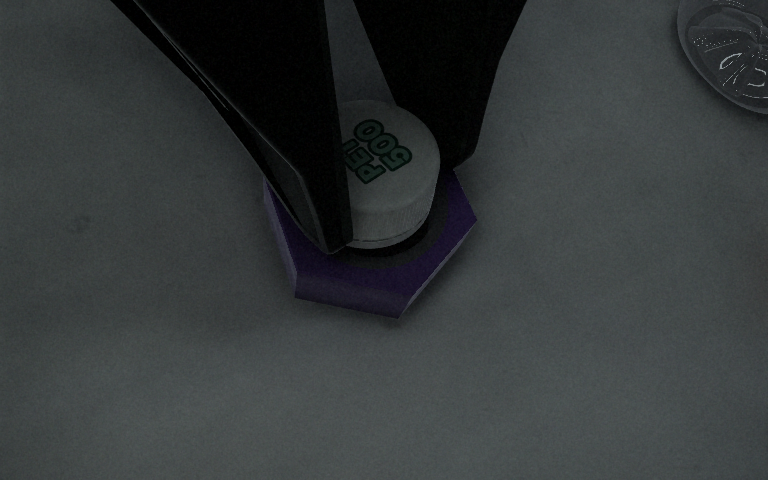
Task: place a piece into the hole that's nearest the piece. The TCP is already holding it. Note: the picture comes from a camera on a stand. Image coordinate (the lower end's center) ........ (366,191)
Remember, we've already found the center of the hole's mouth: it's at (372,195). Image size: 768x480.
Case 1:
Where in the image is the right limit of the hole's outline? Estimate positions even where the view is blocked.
(435,214)

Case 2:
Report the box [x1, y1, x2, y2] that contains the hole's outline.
[305, 139, 436, 257]

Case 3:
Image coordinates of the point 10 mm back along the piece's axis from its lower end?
(368,164)

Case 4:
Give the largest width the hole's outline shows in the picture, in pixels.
133 px

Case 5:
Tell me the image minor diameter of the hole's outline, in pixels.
116 px

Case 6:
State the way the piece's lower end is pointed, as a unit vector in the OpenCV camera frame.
[-0.09, 0.51, 0.86]

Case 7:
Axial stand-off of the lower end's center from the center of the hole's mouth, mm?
3.7 mm

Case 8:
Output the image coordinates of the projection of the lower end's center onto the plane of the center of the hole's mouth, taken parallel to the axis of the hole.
(363,199)

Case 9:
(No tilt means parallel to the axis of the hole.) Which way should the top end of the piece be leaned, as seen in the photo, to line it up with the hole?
Right

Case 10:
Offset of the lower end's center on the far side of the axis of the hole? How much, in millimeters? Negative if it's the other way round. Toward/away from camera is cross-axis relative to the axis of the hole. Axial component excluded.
-1.4

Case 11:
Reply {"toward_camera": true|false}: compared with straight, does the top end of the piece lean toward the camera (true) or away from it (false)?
{"toward_camera": false}
